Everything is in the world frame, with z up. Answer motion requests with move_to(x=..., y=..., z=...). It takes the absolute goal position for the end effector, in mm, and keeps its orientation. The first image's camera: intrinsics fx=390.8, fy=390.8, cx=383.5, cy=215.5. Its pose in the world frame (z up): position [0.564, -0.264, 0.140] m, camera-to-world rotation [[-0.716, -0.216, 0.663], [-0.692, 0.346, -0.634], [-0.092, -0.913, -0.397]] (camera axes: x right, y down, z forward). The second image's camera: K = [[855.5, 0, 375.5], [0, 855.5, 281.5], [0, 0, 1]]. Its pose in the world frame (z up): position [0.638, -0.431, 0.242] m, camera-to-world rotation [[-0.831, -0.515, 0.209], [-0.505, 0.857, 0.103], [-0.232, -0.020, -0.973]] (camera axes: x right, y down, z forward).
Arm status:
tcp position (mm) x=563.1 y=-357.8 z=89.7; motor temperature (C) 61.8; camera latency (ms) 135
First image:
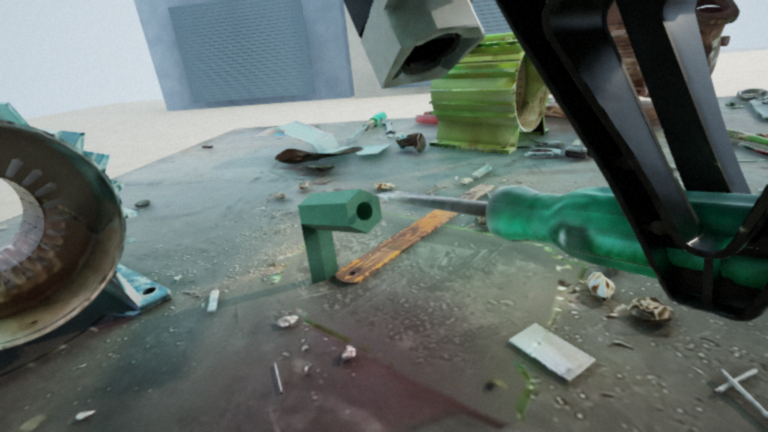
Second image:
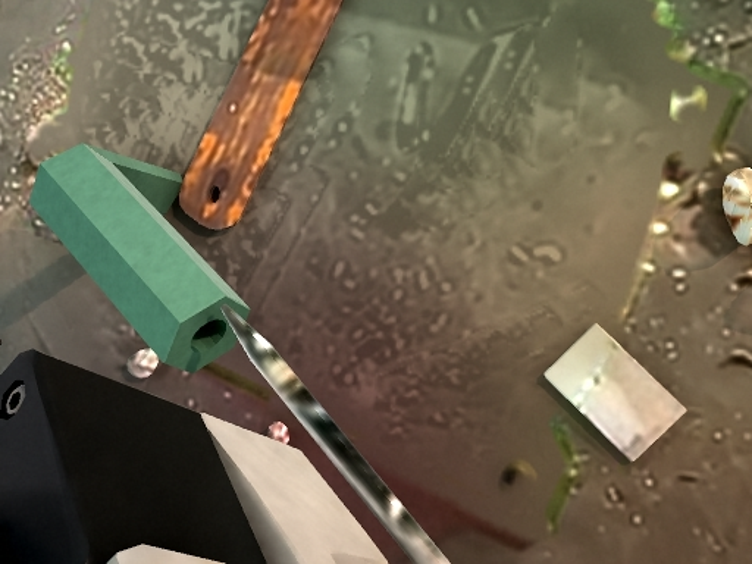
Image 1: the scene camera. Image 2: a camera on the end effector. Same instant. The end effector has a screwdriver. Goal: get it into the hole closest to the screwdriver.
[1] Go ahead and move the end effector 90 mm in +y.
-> move_to(x=563.1, y=-267.8, z=89.7)

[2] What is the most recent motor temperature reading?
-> 61.8 C
